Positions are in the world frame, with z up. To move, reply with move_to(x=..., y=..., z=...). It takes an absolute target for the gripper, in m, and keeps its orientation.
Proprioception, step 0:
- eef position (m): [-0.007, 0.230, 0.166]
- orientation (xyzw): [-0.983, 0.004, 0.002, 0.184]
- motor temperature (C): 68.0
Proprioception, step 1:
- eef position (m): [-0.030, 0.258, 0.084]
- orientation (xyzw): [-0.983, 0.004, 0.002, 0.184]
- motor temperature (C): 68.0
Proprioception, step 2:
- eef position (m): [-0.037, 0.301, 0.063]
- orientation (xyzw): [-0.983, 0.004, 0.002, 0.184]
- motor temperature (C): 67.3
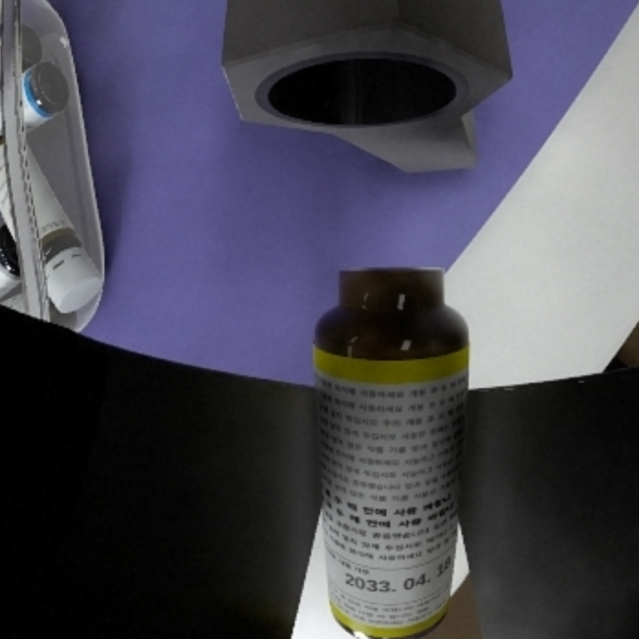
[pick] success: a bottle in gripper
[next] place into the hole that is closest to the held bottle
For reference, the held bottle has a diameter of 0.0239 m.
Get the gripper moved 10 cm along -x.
move_to(x=-0.137, y=0.301, z=0.063)
